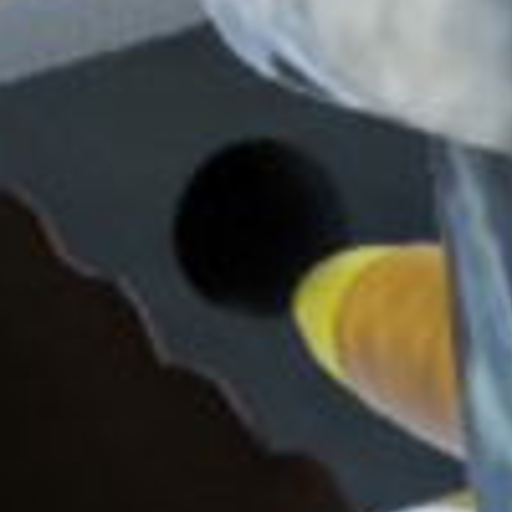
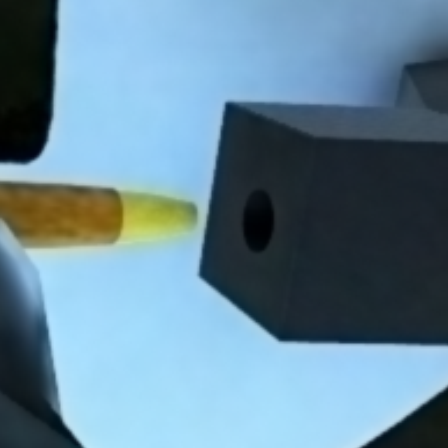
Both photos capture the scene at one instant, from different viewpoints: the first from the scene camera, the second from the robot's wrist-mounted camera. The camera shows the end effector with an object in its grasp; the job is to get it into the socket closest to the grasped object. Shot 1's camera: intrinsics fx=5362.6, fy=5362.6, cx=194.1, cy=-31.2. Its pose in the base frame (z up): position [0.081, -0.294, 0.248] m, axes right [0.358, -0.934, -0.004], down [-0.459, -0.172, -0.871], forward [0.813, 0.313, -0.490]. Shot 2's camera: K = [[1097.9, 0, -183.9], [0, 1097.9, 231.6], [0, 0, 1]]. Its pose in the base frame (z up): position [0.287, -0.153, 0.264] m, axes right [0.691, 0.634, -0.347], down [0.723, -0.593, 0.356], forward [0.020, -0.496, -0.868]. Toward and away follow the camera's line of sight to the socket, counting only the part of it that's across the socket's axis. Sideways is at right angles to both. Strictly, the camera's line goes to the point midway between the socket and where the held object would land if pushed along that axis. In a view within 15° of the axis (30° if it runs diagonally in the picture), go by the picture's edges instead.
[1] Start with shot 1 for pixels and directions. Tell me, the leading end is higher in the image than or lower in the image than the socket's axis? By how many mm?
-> Lower, 2.5 mm
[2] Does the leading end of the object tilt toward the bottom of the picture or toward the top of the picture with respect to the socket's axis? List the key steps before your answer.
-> Leading end at [332, 303]
10 mm back along its center line: [388, 322]
If it were straight, that would be at [385, 326]
The difference has a component of 4.9 px toward the top of the picture
At about 17.3 px/mm, that's 4.9 / 17.3 = 0.3 mm
Its back end leans asin(0.3 / 10) = 2° that way, so its leading end points toward the bottom of the picture
Answer: Down
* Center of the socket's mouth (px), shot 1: [261, 229]
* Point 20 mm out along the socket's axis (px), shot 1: [363, 270]
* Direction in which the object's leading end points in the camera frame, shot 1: [-0.30, -0.05, 0.95]
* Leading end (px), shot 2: [194, 216]
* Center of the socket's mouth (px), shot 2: [257, 221]
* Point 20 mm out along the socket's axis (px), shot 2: [145, 217]
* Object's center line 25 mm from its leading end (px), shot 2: [54, 216]
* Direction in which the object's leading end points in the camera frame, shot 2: [1.00, 0.00, 0.09]
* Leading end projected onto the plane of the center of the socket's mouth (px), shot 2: [247, 218]
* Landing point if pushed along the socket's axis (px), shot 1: [284, 282]
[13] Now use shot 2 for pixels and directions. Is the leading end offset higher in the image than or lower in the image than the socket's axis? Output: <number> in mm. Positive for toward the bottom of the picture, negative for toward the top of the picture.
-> -0.4
